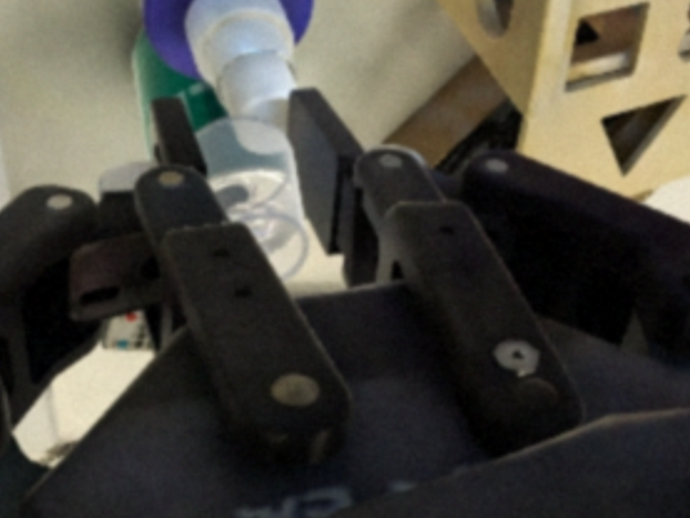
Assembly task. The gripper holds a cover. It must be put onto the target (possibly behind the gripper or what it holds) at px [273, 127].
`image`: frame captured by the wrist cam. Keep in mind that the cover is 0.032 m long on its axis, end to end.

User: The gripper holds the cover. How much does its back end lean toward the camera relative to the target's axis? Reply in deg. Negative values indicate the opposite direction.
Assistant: 11
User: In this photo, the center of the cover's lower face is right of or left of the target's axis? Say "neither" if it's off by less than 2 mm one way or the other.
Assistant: left
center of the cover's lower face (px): (236, 165)
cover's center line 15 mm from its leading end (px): (247, 204)
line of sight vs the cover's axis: 34°
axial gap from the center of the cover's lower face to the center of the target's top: 10.7 mm
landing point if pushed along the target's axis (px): (227, 134)
